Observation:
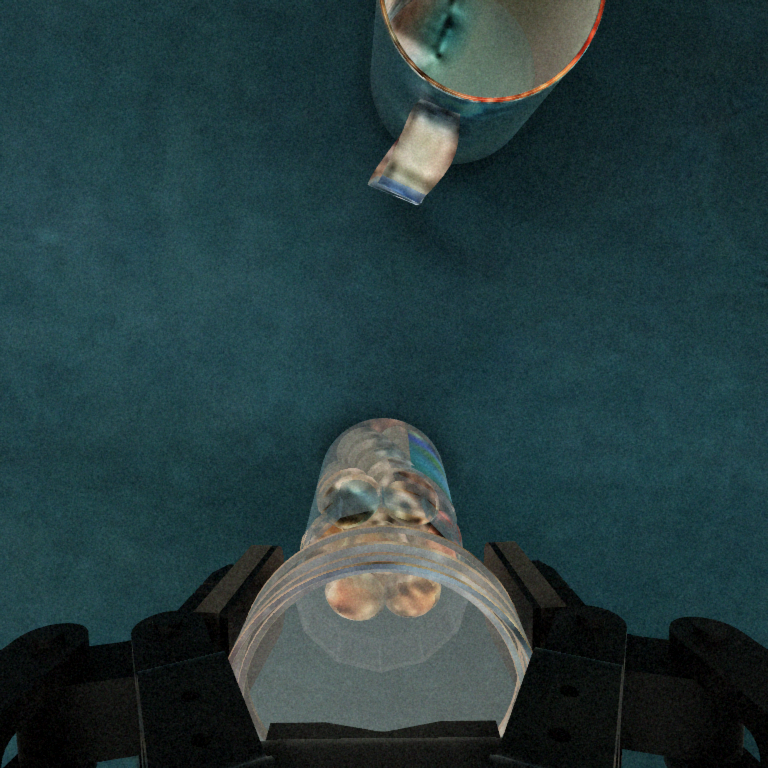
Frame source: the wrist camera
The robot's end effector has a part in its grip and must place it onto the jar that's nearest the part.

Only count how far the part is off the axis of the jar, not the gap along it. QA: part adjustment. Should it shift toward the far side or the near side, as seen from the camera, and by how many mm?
Far side, 8.9 mm

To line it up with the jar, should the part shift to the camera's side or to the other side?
the other side

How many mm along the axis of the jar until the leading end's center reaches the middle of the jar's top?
48.4 mm

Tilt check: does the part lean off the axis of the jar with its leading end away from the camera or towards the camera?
Away

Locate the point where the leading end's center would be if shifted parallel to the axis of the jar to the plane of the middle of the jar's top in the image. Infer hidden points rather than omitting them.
(378, 558)

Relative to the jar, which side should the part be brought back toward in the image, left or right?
Right

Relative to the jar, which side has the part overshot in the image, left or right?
Left

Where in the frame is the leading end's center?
(382, 662)

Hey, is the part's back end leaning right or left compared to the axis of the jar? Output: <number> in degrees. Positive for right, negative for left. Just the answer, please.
0

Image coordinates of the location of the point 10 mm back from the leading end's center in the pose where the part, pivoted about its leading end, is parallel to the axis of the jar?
(384, 695)

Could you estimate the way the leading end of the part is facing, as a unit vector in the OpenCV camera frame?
[-0.02, -0.10, 0.99]

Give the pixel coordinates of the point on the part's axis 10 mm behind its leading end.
(384, 693)

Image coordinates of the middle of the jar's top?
(381, 589)
